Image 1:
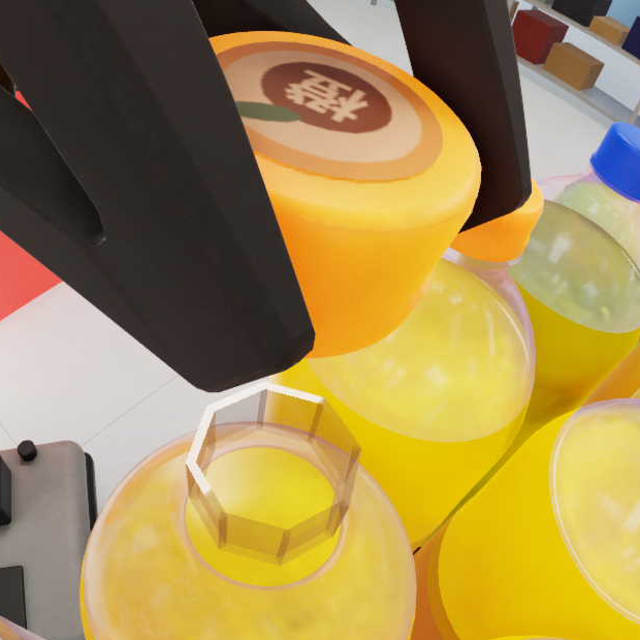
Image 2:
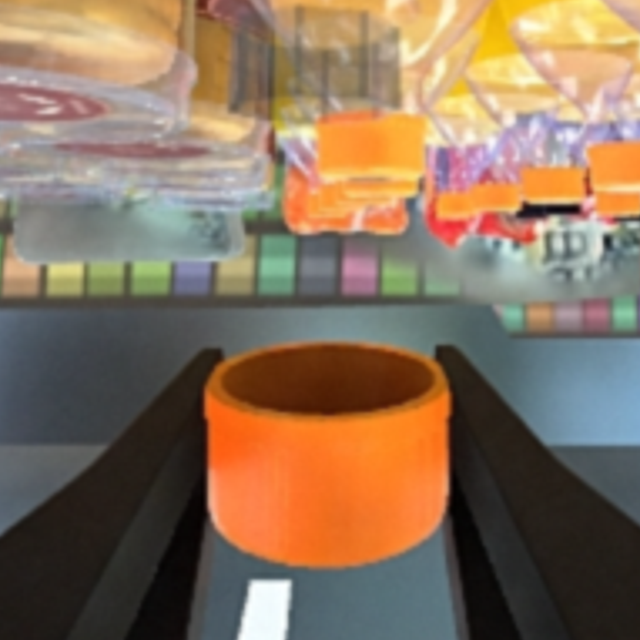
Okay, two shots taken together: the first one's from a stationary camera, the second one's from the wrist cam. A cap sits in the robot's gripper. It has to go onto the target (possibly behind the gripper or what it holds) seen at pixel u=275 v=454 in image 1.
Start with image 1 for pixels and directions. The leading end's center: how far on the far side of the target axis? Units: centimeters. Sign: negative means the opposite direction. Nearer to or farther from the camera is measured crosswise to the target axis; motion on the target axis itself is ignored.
0.66
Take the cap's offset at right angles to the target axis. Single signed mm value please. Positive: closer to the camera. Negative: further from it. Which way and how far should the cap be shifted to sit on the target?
6.6
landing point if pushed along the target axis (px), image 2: (331, 102)
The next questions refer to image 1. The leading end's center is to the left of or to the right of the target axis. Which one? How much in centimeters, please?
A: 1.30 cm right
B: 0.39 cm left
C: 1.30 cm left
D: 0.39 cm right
B
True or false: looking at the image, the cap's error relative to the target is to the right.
False
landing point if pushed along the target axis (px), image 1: (255, 413)
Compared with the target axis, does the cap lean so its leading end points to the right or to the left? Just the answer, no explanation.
left
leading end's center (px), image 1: (280, 229)
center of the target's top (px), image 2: (313, 110)
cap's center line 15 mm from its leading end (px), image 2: (328, 497)
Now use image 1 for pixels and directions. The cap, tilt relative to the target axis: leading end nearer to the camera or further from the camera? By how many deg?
further, 4°
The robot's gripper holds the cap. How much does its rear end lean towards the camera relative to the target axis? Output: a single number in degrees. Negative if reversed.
4
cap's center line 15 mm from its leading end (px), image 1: (319, 112)
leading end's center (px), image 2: (328, 375)
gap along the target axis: 3.58 cm
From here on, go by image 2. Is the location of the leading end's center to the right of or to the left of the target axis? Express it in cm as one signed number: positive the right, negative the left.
0.27
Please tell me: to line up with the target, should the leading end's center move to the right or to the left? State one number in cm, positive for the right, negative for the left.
-0.27
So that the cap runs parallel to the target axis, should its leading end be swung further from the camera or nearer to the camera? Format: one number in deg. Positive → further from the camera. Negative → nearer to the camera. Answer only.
8
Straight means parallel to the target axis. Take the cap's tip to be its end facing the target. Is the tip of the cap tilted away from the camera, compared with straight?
No
